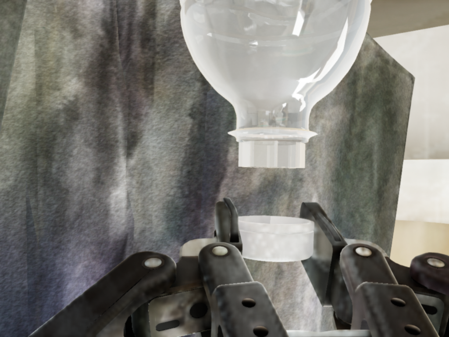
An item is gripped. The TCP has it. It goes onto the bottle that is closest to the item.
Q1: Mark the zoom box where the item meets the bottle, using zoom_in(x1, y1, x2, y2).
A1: zoom_in(210, 130, 360, 280)
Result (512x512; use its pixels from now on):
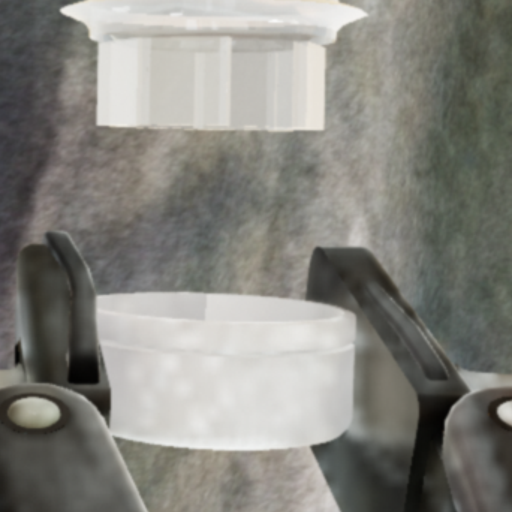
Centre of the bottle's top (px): [211, 127]
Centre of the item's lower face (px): [214, 306]
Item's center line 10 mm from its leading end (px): [211, 403]
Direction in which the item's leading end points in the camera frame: [0.03, -1.00, 0.01]
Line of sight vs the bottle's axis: 89 degrees
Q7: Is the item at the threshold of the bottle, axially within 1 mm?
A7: No
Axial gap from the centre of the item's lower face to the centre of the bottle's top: 18.4 mm
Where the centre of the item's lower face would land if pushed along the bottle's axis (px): [217, 128]
